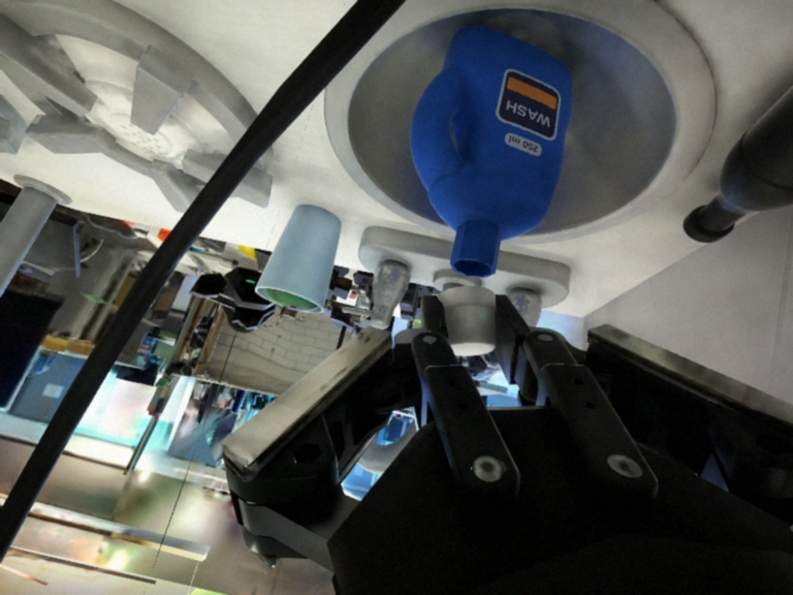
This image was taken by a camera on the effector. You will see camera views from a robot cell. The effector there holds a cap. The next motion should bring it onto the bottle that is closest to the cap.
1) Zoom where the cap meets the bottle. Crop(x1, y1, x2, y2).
crop(390, 240, 540, 390)
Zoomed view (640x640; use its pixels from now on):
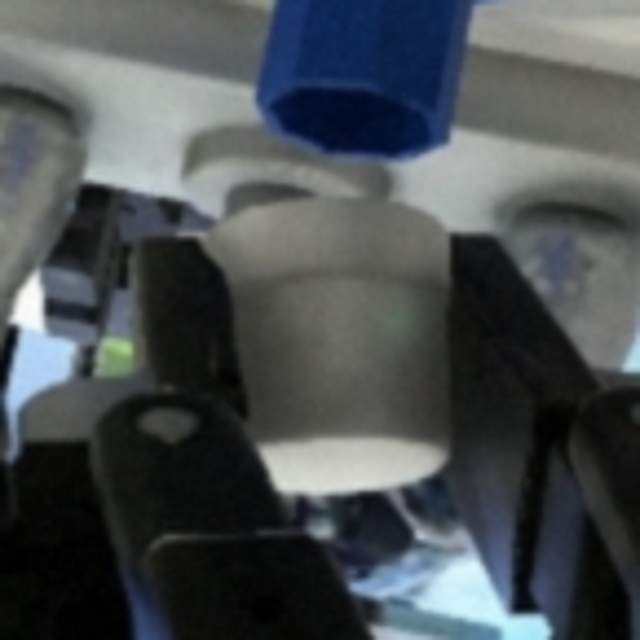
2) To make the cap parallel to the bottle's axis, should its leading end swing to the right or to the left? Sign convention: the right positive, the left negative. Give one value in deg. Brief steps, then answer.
Leading end at (320, 247)
20 mm back along its center line: (334, 437)
If it were straight, that would be at (283, 436)
The difference has a component of 50.2 px to the right
At about 10.57 px/mm, that's 50.2 / 10.57 = 4.7 mm
Its tail end leans asin(4.7 / 20) = 14° that way, so its leading end points to the left
Answer: +14
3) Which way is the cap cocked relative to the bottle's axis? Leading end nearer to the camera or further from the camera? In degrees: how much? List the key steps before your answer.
If it were straight, the cap would be seen about 70° from end-on
It's seen about 67° from end-on
Its tail end leans 70 - 67 = 3° nearer to the camera, so its leading end points further from the camera
Answer: further, 3°
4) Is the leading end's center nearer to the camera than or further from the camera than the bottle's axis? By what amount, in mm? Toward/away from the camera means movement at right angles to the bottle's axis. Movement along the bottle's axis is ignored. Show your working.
Leading end at (320, 247), bottle at (350, 122)
Gap along the axis ≈ 14.2 mm
Pushed straight on, it lands at (344, 120)
Its miss has a component of 1.4 px nearer to the camera
Scale that way ≈ 3.97 px/mm
Offset = 1.4 / 3.97 = 0.4 mm
Answer: nearer, 0.4 mm
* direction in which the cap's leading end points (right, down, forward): [0.00, -0.92, 0.39]
